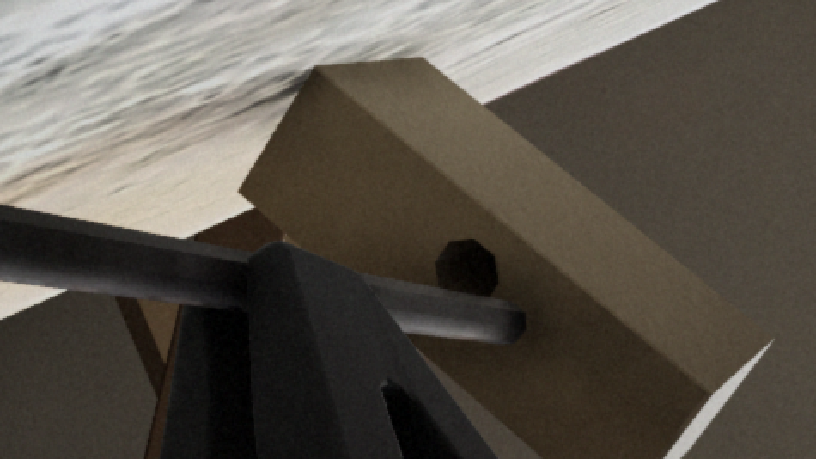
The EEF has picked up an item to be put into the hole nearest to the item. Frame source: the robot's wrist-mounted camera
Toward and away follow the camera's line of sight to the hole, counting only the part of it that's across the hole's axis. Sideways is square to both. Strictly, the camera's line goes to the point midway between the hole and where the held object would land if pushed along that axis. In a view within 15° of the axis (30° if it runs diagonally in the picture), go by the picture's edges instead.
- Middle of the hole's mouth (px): (466, 272)
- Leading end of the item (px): (508, 323)
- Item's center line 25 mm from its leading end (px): (416, 308)
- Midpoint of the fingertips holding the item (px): (270, 277)
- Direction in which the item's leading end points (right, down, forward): [0.41, 0.19, 0.89]
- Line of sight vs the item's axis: 24°
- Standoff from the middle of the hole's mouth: 2.1 mm
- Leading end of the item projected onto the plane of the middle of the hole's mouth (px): (514, 320)

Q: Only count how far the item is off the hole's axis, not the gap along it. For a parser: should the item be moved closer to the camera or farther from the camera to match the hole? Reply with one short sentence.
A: It should be moved farther from the camera.

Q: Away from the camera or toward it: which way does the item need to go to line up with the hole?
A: away
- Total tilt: 15°
